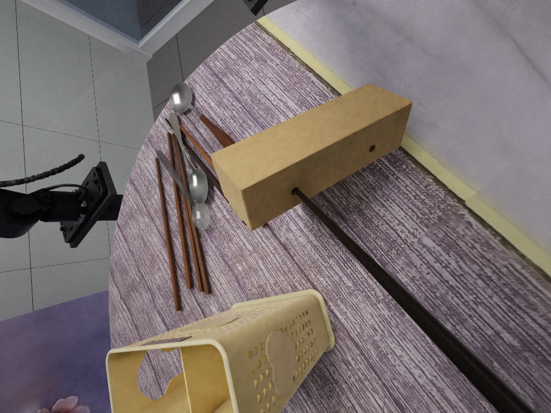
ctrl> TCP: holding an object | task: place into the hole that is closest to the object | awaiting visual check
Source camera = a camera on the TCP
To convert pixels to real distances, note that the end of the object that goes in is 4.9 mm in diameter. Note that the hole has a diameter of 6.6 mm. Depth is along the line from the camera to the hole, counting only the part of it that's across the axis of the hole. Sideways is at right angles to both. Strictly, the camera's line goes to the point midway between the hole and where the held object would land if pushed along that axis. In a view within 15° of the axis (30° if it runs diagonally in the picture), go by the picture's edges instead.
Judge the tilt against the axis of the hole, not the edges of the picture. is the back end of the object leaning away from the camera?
no

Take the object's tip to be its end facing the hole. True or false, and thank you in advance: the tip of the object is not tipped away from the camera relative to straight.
False
